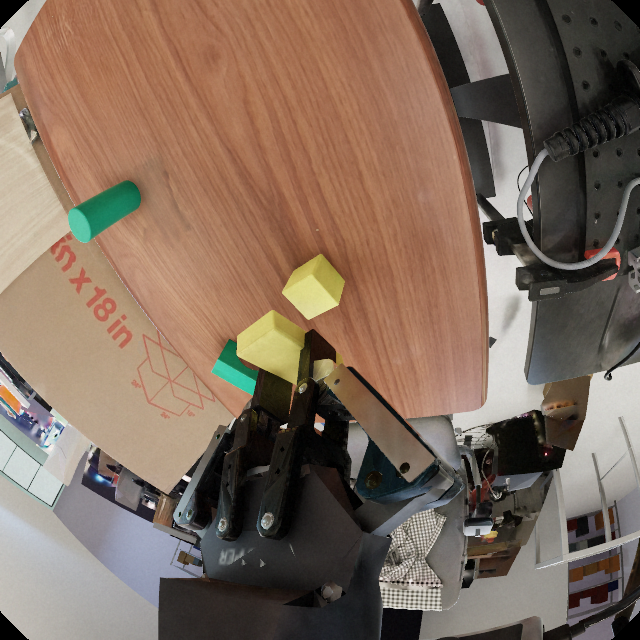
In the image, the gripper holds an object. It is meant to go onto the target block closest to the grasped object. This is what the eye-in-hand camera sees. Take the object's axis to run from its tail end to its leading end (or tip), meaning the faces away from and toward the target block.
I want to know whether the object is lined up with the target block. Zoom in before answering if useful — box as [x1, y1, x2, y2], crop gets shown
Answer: [150, 220, 360, 430]
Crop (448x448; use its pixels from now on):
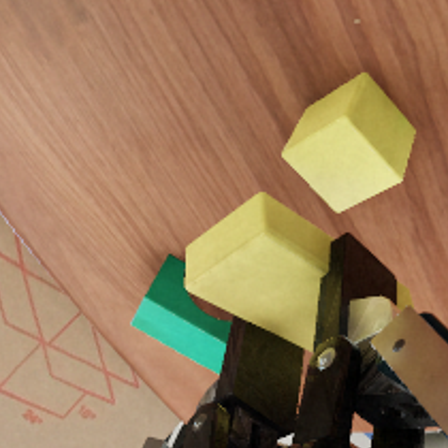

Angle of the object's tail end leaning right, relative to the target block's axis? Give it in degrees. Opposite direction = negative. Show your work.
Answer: Leading end at (304, 268)
10 mm back along its center line: (307, 298)
If it were straight, that would be at (293, 295)
The difference has a component of 13.8 px right
At about 3.82 px/mm, that's 13.8 / 3.82 = 3.6 mm
Its tail end leans asin(3.6 / 10) = 21° that way, so its leading end points left
Answer: 21

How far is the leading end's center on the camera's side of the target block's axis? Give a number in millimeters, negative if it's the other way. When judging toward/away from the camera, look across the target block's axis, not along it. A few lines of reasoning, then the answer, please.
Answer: Leading end at (304, 268), target block at (340, 168)
Gap along the axis ≈ 42.5 mm
Pushed straight on, it lands at (341, 175)
Its miss has a component of 5.5 px farther from the camera
Scale that way ≈ 2.41 px/mm
Offset = 5.5 / 2.41 = 2.3 mm
Answer: -2.3

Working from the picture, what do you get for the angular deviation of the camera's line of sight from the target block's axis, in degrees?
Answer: 39 degrees

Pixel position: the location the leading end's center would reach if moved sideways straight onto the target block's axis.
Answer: (302, 262)
